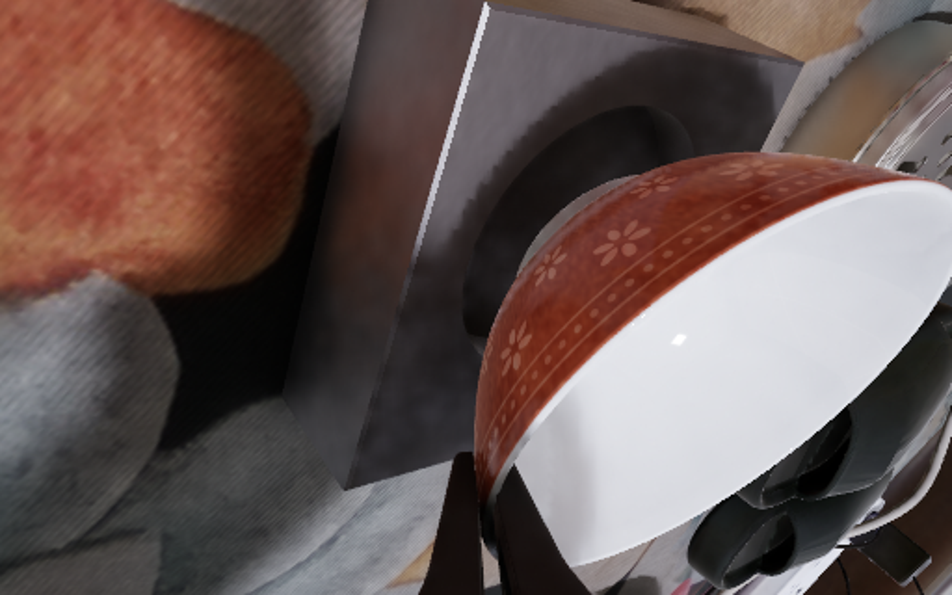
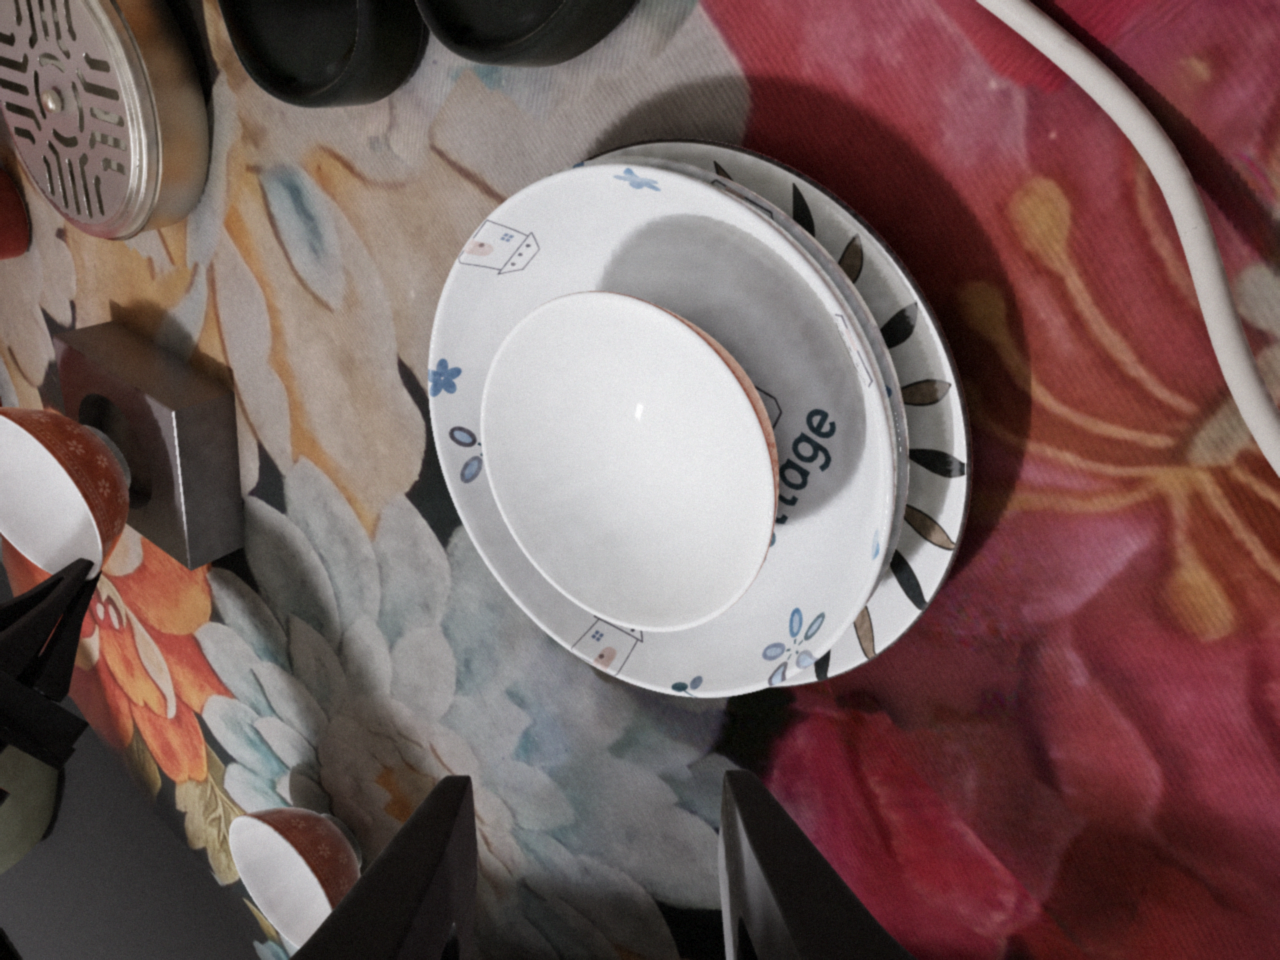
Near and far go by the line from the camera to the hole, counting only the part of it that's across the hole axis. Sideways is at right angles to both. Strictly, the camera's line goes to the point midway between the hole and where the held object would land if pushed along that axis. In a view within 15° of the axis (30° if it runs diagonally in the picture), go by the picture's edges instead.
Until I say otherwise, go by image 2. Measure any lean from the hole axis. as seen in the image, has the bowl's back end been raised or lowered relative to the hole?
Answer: it's been lowered.
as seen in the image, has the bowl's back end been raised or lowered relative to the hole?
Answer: it's been lowered.
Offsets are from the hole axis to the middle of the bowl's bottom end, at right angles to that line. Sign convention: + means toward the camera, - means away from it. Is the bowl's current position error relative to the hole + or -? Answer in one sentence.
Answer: The error is -.
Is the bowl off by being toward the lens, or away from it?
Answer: Away from the lens, 4.0 mm.
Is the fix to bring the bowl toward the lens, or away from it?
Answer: Toward the lens, 4.0 mm.
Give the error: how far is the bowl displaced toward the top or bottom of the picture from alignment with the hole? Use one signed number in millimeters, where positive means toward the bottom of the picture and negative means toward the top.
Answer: +1.3 mm
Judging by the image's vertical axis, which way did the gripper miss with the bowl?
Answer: Down
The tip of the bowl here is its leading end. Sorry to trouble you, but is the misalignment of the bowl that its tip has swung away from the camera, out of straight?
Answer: Yes
